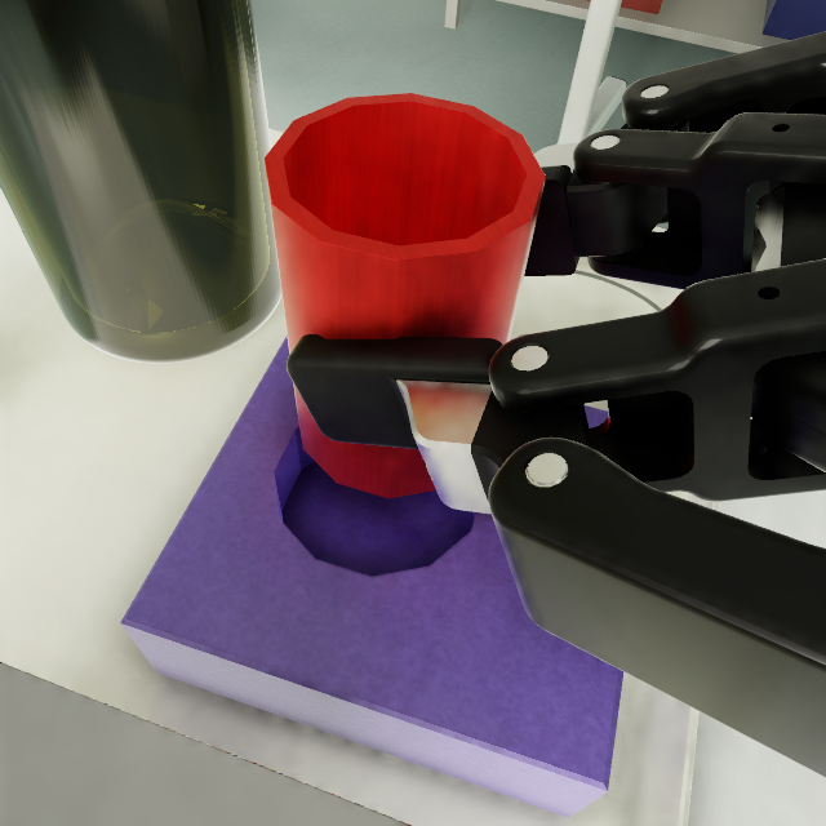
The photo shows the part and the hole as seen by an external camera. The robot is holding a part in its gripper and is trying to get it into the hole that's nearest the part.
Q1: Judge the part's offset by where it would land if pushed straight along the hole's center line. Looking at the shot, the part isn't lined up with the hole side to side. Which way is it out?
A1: Right

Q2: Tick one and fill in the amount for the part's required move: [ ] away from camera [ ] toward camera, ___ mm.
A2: Toward camera, 17.0 mm
